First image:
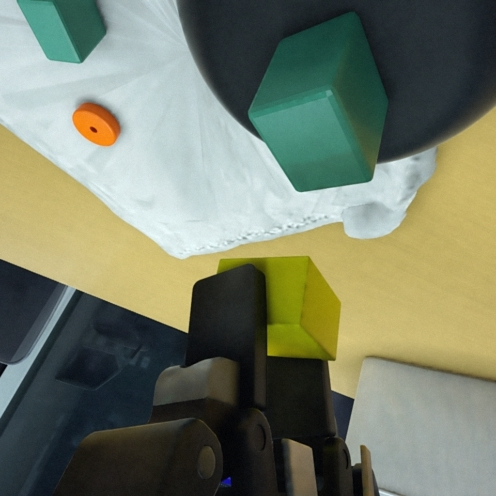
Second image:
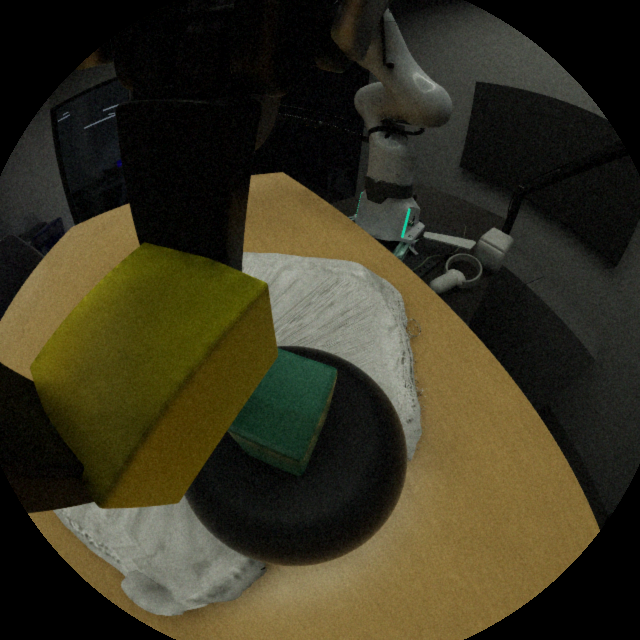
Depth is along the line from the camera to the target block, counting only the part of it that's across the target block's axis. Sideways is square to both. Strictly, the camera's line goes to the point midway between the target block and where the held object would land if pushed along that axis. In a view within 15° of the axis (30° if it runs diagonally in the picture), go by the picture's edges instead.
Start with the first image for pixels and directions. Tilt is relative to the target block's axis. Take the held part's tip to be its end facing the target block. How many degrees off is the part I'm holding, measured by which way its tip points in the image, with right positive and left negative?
-7°

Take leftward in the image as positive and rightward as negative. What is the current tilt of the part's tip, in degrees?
7°

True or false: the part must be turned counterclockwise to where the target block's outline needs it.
True

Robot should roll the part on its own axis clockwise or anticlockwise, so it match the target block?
anticlockwise

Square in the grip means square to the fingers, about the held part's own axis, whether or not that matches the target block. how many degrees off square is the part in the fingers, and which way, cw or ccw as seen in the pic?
8° cw

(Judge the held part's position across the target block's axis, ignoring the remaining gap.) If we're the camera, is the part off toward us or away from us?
away from us

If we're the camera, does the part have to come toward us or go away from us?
toward us

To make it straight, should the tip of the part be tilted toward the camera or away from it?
The tip should be tilted 4° away from the camera.
